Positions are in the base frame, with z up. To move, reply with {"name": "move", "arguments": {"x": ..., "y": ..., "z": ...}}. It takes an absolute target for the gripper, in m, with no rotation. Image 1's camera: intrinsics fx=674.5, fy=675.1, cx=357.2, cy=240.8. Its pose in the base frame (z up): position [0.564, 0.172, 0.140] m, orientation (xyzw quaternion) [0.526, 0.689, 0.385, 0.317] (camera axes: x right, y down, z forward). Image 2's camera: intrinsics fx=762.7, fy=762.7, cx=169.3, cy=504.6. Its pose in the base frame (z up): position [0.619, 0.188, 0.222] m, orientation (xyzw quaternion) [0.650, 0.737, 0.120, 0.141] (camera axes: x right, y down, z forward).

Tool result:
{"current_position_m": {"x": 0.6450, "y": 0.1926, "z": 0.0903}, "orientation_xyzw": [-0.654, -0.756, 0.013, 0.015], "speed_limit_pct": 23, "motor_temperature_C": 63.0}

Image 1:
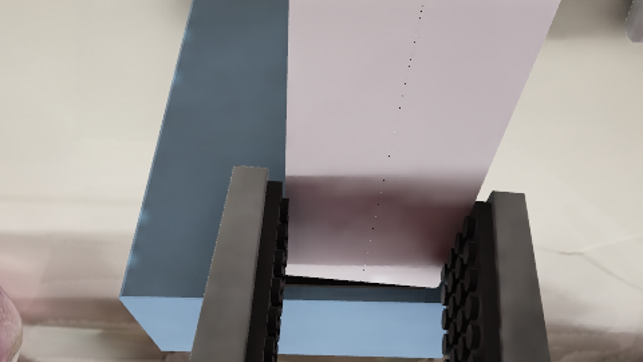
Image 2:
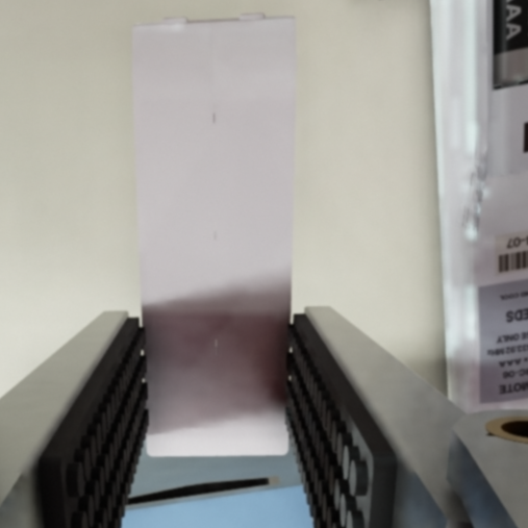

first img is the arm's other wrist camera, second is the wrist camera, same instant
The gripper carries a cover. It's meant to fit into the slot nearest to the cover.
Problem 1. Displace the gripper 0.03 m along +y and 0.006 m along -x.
{"name": "move", "arguments": {"x": 0.6390, "y": 0.2226, "z": 0.0903}}
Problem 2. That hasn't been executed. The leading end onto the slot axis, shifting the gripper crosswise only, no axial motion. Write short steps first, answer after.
Now at {"x": 0.6450, "y": 0.1926, "z": 0.0903}
Move by {"x": 0.0015, "y": -0.0051, "z": -0.0053}
x: 0.6450 + 0.0015 = 0.6465
y: 0.1926 - 0.0051 = 0.1875
z: 0.0903 - 0.0053 = 0.0850
Final answer: {"name": "move", "arguments": {"x": 0.6465, "y": 0.1875, "z": 0.0850}}
